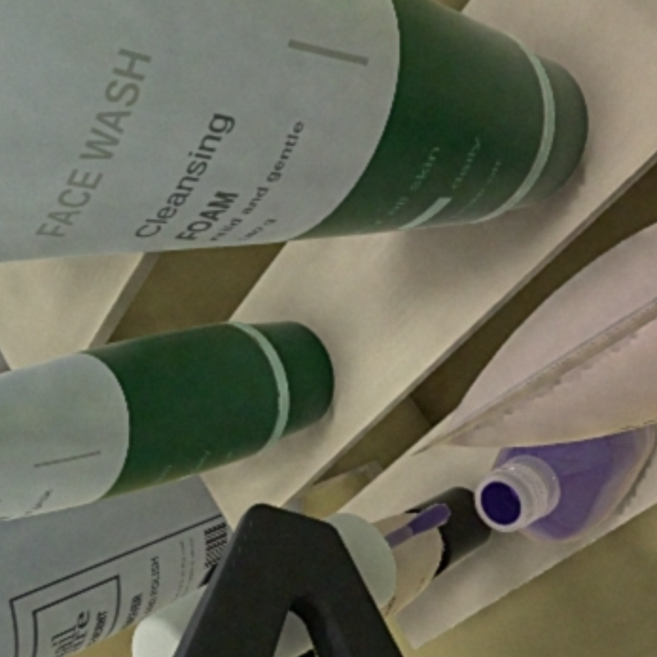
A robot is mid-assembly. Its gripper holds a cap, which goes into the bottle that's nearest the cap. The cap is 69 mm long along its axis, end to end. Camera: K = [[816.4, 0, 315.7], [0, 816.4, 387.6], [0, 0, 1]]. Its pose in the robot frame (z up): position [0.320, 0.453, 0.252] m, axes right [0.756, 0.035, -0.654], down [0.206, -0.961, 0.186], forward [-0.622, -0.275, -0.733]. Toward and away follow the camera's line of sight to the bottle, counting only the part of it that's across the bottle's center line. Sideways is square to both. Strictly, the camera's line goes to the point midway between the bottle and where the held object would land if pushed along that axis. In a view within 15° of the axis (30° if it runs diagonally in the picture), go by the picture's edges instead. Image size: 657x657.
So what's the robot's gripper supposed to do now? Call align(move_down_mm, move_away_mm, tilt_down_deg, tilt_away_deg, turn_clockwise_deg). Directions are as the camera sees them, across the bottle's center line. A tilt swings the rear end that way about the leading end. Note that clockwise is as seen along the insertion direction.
align(4.1, -2.6, 0, 0, 0)
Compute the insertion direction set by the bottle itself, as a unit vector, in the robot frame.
[0.00, 0.00, -1.00]
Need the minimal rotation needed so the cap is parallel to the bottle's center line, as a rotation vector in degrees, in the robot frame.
[0, 0, 0]
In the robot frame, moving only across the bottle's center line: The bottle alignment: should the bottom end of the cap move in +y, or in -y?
-y
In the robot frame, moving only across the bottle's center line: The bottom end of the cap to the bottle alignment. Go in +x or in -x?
+x
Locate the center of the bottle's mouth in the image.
(499,503)
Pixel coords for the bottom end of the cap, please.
(443,511)
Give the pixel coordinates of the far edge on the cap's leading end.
(436,515)
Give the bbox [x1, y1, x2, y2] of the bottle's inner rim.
[480, 482, 520, 525]
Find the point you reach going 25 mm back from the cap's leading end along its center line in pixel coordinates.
(364,555)
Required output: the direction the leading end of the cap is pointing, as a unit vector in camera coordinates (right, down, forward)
[0.65, -0.19, 0.73]
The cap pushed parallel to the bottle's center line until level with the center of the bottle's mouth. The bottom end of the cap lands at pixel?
(479,491)
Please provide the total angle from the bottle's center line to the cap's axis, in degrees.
0°
